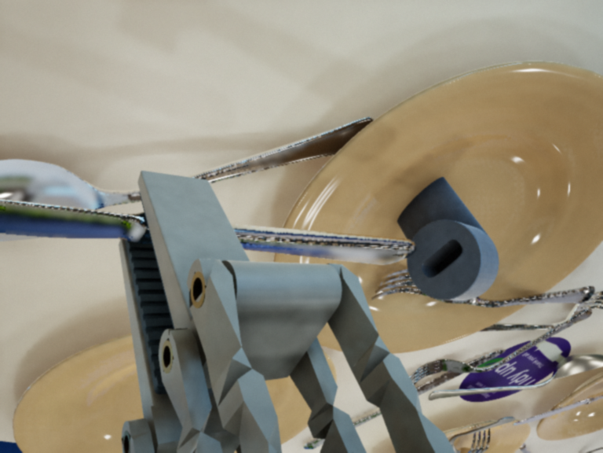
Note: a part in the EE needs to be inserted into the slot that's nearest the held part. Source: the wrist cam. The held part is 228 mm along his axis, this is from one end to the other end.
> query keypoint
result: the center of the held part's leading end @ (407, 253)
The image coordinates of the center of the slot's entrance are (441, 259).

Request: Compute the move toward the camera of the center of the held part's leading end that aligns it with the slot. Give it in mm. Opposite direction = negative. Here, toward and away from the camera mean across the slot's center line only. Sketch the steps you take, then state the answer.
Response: Leading end at (407, 253), slot at (441, 259)
Gap along the axis ≈ 28.1 mm
Pushed straight in, it lands at (438, 258)
Its miss has a component of 3.3 px away from the camera
Scale that way ≈ 1.99 px/mm
Offset = 3.3 / 1.99 = 1.7 mm
Answer: 1.7

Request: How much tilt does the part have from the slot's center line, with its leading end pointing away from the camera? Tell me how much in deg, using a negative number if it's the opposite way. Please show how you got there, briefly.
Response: If it were straight, the part would be seen about 31° from end-on
It's seen about 43° from end-on
Its tail end leans 43 - 31 = 12° away from the camera, so its leading end points toward the camera
Answer: -12
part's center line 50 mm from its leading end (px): (312, 243)
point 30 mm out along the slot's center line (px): (408, 254)
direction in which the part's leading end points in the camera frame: [0.82, 0.11, 0.56]
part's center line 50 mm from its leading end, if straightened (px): (332, 242)
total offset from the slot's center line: 1.7 mm
